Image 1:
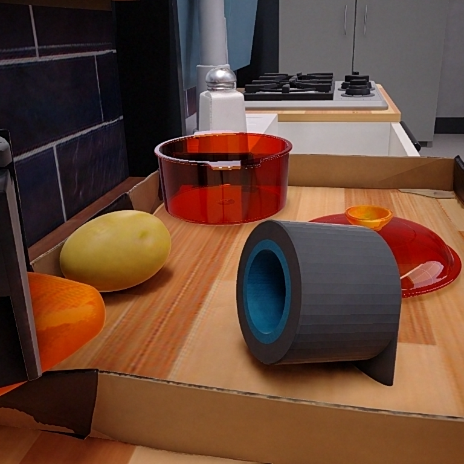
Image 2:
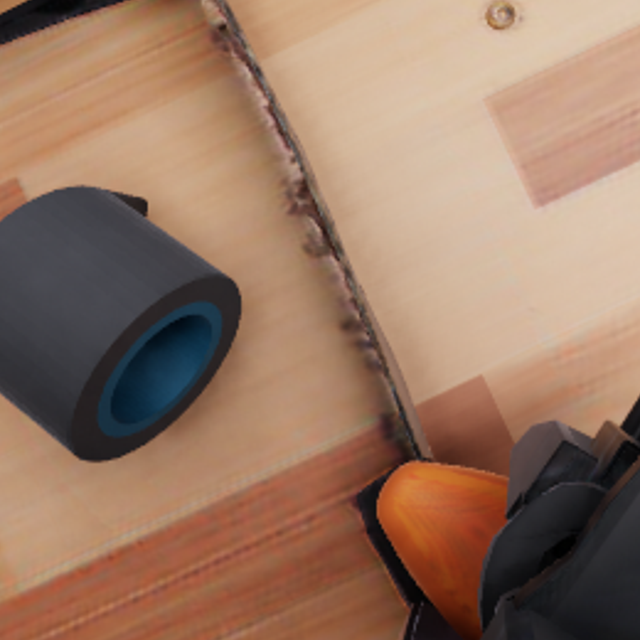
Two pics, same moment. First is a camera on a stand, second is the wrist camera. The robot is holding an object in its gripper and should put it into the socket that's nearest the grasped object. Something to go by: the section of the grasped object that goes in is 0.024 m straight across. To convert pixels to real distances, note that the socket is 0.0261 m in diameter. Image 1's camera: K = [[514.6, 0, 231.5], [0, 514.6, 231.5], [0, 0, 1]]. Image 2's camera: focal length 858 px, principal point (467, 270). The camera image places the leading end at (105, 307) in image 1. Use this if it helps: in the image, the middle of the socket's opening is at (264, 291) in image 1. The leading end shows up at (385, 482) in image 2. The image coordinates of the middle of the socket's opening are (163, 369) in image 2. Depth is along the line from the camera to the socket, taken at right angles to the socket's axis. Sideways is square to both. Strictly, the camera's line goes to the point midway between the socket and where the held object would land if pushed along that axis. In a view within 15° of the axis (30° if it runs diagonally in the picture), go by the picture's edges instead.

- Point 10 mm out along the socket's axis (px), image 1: (235, 290)
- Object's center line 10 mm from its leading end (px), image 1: (65, 315)
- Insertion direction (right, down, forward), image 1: [0.92, 0.05, 0.40]
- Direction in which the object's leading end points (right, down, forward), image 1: [0.94, -0.15, 0.32]
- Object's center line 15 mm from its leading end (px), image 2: (452, 527)
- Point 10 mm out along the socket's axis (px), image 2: (200, 397)
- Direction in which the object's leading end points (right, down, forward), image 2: [-0.83, -0.55, 0.02]
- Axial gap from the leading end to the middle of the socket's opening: 49.9 mm
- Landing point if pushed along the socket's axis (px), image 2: (189, 336)
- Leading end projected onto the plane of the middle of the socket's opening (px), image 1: (274, 307)
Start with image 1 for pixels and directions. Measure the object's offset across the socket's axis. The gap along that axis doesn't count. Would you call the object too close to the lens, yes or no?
Yes
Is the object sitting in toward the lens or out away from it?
in
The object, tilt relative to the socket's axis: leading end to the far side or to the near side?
Near side
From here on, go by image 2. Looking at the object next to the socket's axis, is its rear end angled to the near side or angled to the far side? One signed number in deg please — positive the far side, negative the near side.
13
